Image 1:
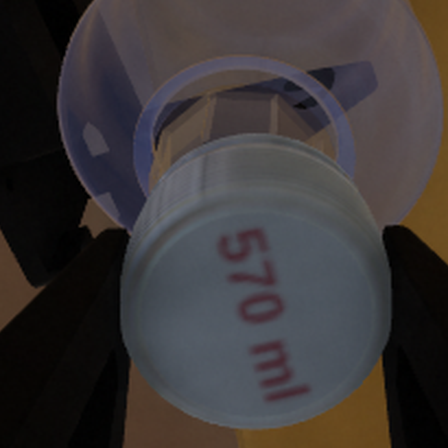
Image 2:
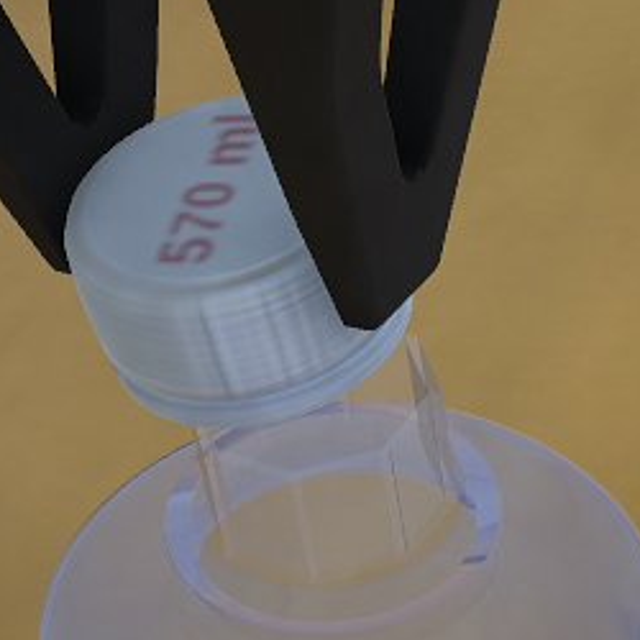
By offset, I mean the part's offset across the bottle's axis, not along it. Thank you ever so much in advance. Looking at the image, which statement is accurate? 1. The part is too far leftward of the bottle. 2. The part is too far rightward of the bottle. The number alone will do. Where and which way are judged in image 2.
1
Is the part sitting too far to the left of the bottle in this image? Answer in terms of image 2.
Yes
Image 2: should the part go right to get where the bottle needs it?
yes
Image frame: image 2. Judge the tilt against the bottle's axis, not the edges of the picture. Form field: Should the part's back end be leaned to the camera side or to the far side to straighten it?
The back end should be leaned 2° to the far side.
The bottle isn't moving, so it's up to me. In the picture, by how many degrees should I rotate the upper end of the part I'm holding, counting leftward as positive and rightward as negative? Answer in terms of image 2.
-6°
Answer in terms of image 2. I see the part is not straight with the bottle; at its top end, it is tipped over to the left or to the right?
It is tipped to the left.
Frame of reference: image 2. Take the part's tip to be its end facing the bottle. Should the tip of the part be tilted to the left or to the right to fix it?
The tip should be tilted to the left.
